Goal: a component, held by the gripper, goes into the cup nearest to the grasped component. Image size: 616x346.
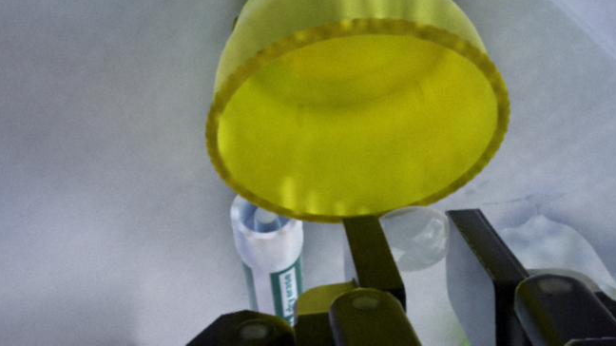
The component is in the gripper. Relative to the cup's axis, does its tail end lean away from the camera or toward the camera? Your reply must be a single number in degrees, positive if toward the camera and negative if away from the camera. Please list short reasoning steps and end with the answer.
Leading end at [408, 229]
10 mm back along its center line: [416, 267]
If it were straight, that would be at [415, 269]
The difference has a component of 1.5 px toward the camera
At about 2.42 px/mm, that's 1.5 / 2.42 = 0.6 mm
Its tail end leans asin(0.6 / 10) = 3° that way, so its leading end points away from the camera
Final answer: 3
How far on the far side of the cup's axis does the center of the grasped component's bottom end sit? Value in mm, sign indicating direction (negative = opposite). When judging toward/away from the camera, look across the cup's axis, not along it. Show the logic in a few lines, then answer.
Leading end at [408, 229], cup at [357, 139]
Gap along the axis ≈ 3.1 mm
Pushed straight in, it lands at [405, 217]
Its miss has a component of 84.2 px away from the camera
Scale that way ≈ 2.87 px/mm
Offset = 84.2 / 2.87 = 29.3 mm
Final answer: 29.3
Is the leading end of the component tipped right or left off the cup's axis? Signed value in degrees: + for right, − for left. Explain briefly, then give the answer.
Leading end at [408, 229]
10 mm back along its center line: [416, 267]
If it were straight, that would be at [415, 269]
The difference has a component of 1.5 px right
At about 4.81 px/mm, that's 1.5 / 4.81 = 0.3 mm
Its tail end leans asin(0.3 / 10) = 2° that way, so its leading end points left
Final answer: -2
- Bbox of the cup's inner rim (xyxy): [218, 36, 497, 218]
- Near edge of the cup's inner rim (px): [337, 38]
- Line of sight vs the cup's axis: 50 deg
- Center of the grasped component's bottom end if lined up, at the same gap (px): [359, 152]
